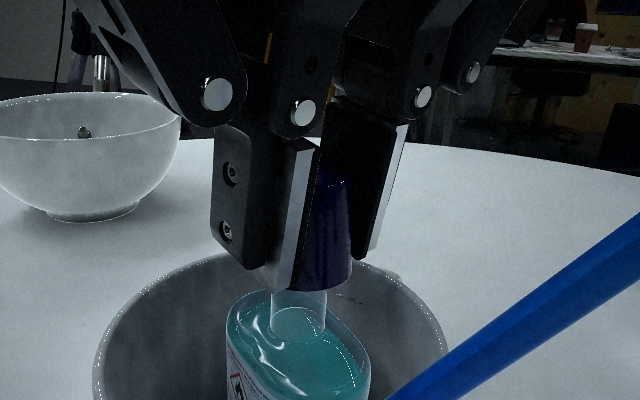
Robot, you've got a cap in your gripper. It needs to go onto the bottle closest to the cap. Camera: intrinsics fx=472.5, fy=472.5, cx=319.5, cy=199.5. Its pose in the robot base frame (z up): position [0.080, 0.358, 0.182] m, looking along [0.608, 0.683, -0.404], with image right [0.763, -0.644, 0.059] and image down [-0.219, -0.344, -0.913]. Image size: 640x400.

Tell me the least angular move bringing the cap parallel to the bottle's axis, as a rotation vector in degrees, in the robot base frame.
[9, 0, 0]

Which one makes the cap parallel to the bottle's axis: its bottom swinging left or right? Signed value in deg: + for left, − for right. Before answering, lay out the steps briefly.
Bottom at [309, 272]
10 mm back along its center line: [307, 236]
If it were straight, that would be at [311, 238]
The difference has a component of 3.7 px left
At about 3.91 px/mm, that's 3.7 / 3.91 = 0.9 mm
Its back end leans asin(0.9 / 10) = 5° that way, so its bottom points right
=> 5

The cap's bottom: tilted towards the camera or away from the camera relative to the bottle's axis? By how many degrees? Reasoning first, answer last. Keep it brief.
Bottom at [309, 272]
10 mm back along its center line: [307, 236]
If it were straight, that would be at [311, 238]
The difference has a component of 2.3 px away from the camera
At about 1.87 px/mm, that's 2.3 / 1.87 = 1.2 mm
Its back end leans asin(1.2 / 10) = 7° that way, so its bottom points towards the camera
=> towards, 7°

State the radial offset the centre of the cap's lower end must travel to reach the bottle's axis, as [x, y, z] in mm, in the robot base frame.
[-1.5, 1.4, 0.0]

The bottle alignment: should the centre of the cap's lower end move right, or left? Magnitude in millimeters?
left, 2.0 mm

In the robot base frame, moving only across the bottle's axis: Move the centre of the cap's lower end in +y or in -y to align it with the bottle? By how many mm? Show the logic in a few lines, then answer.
Move right ≈ -2.0 mm, along [0.76, -0.65, 0.00]
Move away from the camera ≈ 0.1 mm, along [0.65, 0.76, 0.00]
y: -2.0 × -0.65 + 0.1 × 0.76 = 1.4 mm
=> +y, 1.4 mm

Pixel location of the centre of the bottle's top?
[298, 324]

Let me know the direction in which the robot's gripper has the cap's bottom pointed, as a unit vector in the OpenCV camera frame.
[0.03, 0.96, 0.29]

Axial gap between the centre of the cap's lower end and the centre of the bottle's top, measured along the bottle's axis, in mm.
17.1 mm

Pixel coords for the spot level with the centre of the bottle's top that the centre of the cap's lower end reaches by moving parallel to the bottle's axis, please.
[306, 324]
